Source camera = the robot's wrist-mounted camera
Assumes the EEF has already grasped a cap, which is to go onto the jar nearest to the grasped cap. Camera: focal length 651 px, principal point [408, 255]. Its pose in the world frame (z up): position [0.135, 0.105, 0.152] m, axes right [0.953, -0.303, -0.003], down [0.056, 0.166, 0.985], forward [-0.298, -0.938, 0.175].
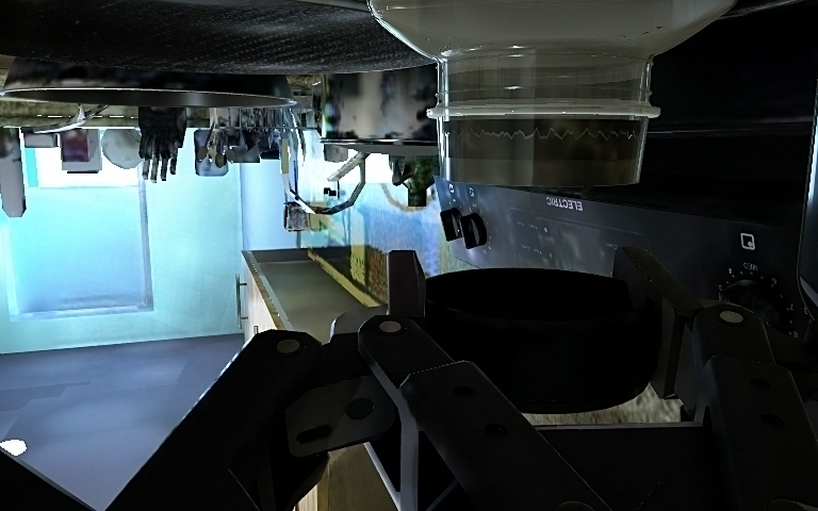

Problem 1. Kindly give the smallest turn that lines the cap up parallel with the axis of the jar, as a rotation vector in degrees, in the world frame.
[0, 0, 0]
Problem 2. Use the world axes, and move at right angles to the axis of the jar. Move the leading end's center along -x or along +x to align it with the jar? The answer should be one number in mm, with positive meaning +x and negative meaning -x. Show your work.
Move right ≈ 0.8 mm, along [0.99, -0.12, 0.00]
Move farther from the camera ≈ 17.0 mm, along [-0.12, -0.99, 0.00]
x: 0.8 × 0.99 + 17.0 × -0.12 = -1.2 mm
Final answer: -1.2
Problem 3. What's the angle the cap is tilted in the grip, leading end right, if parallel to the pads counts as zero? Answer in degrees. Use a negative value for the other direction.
0
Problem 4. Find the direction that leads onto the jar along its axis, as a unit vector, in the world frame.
[0.00, 0.00, -1.00]
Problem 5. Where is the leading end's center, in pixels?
[529, 289]
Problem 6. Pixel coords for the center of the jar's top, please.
[537, 179]
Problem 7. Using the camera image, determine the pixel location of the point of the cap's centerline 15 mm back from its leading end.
[527, 351]
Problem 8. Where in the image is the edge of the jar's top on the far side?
[537, 174]
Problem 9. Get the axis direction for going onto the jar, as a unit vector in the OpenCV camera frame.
[0.00, -0.98, -0.17]
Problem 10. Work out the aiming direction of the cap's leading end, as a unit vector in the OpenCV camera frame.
[0.00, -0.98, -0.17]
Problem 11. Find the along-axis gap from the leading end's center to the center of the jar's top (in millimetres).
24.5 mm
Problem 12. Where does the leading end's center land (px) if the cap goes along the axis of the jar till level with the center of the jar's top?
[533, 184]
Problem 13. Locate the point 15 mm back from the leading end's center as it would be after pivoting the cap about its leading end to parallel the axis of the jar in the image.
[527, 351]
